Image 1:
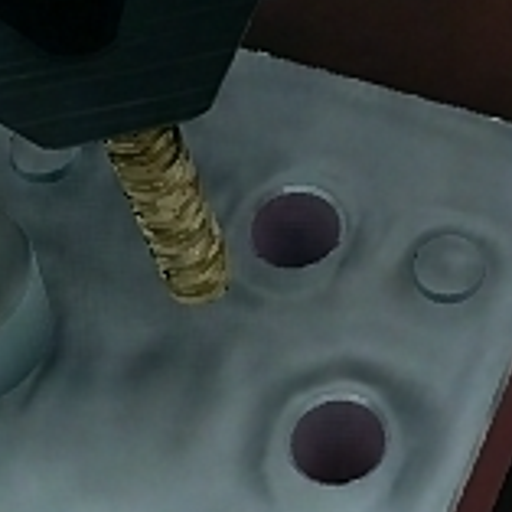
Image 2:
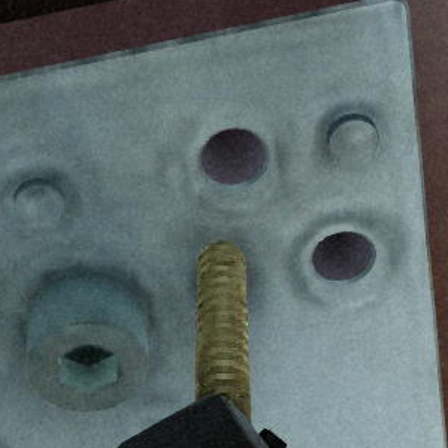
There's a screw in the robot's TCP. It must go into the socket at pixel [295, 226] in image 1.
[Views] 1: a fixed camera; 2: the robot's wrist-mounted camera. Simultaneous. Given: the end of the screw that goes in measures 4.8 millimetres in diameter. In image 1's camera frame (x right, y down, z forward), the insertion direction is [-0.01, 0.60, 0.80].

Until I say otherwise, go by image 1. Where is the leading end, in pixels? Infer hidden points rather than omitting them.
[203, 284]
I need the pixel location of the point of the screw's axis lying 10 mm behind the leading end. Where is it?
[170, 205]
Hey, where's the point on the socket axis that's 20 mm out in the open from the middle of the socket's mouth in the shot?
[269, 65]
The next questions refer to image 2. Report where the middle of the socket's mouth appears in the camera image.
[233, 159]
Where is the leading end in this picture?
[221, 253]
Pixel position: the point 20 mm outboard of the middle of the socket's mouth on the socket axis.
[261, 283]
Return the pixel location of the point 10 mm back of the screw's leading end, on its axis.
[222, 320]
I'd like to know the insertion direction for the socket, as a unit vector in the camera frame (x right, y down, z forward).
[-0.10, -0.55, 0.83]
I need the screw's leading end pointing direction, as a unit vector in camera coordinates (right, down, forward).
[0.00, -0.59, 0.81]
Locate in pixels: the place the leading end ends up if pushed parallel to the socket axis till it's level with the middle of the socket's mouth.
[217, 233]
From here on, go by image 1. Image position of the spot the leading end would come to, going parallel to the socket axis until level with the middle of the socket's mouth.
[209, 311]
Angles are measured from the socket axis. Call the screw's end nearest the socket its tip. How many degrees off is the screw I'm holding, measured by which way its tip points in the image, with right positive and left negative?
5.9°
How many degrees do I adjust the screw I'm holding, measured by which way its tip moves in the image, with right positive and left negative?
-5.9°
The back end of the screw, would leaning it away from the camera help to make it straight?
No
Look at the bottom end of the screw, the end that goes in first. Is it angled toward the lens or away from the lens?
toward
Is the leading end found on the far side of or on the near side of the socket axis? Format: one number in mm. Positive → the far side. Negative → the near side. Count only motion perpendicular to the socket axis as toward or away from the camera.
-6
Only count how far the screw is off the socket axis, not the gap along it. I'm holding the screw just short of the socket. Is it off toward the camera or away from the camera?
It's off toward the camera.
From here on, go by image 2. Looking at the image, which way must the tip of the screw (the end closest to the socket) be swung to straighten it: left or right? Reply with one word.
left
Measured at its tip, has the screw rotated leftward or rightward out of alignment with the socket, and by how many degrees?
Rightward, 6.2°
